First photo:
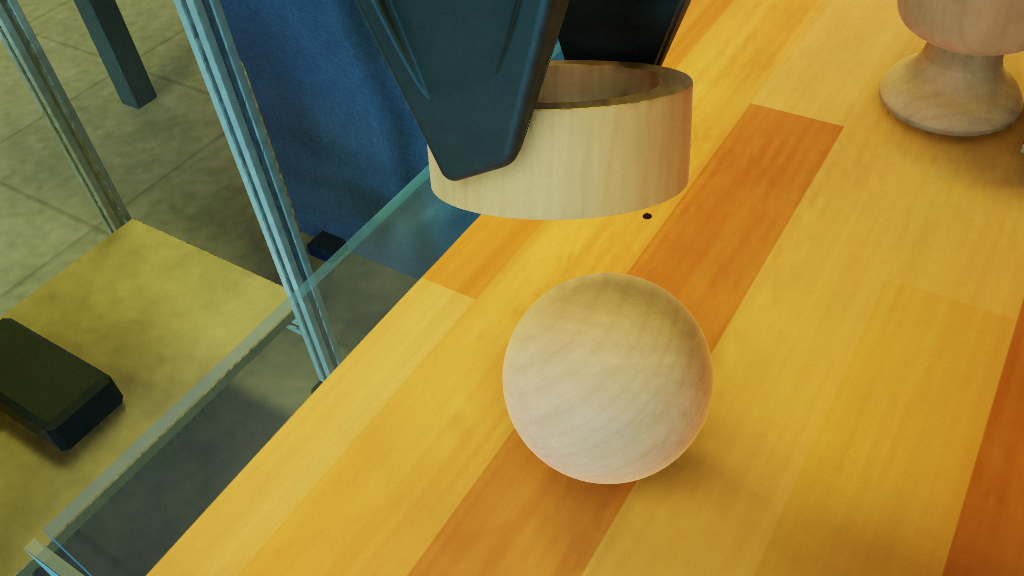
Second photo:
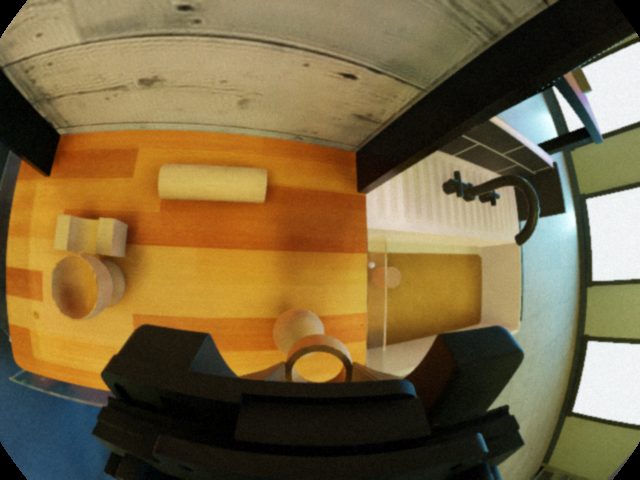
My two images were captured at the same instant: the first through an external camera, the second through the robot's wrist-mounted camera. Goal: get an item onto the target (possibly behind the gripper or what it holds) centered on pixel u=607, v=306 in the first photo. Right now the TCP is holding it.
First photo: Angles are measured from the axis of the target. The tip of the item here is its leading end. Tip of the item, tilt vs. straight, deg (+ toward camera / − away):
21.8°

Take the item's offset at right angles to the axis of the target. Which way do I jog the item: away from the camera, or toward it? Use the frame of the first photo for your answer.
toward

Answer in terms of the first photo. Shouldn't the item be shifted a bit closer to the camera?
Yes

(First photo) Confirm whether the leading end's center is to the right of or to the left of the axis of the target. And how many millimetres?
Left, 8 mm

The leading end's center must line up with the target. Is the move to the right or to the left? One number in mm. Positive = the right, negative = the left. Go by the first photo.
8

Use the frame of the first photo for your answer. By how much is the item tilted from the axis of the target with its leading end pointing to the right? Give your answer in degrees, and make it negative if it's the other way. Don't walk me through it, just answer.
-0.9

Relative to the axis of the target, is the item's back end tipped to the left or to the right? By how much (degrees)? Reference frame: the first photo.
Right, 0.9°
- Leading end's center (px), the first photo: (558, 178)
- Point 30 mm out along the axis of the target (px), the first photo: (607, 172)
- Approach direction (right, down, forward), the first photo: [0.08, 0.70, 0.71]
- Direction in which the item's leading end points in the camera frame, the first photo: [0.04, 0.91, 0.40]
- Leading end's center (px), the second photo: (318, 362)
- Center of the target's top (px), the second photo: (306, 339)
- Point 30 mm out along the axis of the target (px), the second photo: (320, 351)
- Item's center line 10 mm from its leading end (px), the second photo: (318, 370)
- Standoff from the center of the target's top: 26 mm
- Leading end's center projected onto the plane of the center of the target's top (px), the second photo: (306, 350)
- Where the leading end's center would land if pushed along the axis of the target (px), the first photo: (564, 290)
